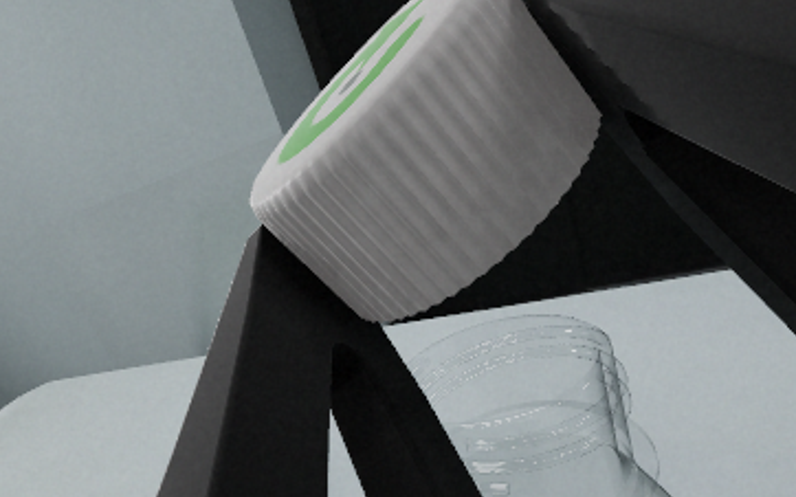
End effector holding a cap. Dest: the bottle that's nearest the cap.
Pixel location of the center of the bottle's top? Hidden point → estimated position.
(492, 364)

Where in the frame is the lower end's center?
(460, 207)

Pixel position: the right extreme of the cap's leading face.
(593, 97)

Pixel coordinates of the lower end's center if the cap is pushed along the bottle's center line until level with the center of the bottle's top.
(506, 371)

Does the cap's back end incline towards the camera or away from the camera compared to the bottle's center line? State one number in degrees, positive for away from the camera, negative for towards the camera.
-10

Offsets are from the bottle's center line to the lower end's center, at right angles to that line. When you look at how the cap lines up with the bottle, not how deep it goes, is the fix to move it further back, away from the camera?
Yes

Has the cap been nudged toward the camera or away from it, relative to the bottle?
Toward it

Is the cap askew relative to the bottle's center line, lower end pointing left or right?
right

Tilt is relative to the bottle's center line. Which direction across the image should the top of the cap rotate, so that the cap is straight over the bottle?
Right
